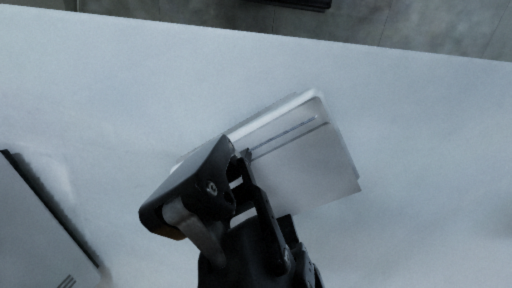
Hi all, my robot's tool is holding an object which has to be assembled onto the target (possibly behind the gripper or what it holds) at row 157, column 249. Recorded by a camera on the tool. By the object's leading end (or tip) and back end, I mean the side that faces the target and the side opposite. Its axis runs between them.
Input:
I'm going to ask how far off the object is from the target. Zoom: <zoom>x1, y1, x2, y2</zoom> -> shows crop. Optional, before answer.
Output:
<zoom>120, 28, 380, 288</zoom>
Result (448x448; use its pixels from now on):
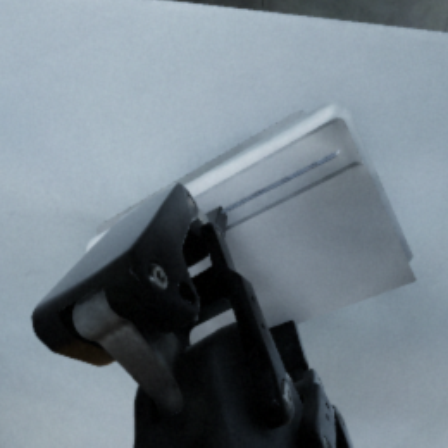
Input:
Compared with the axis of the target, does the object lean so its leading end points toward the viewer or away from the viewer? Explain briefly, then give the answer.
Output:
Leading end at (237, 247)
10 mm back along its center line: (236, 256)
If it were straight, that would be at (237, 255)
The difference has a component of 0.6 px away from the viewer
At about 1.48 px/mm, that's 0.6 / 1.48 = 0.4 mm
Its back end leans asin(0.4 / 10) = 2° that way, so its leading end points toward the viewer
Answer: Toward
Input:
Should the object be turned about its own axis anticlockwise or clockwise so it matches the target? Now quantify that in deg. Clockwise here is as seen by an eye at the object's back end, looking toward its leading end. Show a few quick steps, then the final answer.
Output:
Across its leading end, its midline runs from (131, 297) to (378, 179)
Matched to the target, that would run from (129, 295) to (380, 183)
So it's rolled about 2° anticlockwise
Answer: Clockwise, 2°
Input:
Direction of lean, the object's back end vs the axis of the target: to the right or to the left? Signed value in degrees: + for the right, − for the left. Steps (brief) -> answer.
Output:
Leading end at (237, 247)
10 mm back along its center line: (236, 256)
If it were straight, that would be at (237, 255)
The difference has a component of 1.7 px to the left
At about 1.69 px/mm, that's 1.7 / 1.69 = 1.0 mm
Its back end leans asin(1.0 / 10) = 6° that way, so its leading end points to the right
Answer: -6
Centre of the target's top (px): (223, 223)
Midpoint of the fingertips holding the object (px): (245, 264)
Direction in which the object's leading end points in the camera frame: [0.11, -0.38, 0.92]
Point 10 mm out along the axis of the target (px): (223, 229)
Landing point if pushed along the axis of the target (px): (237, 222)
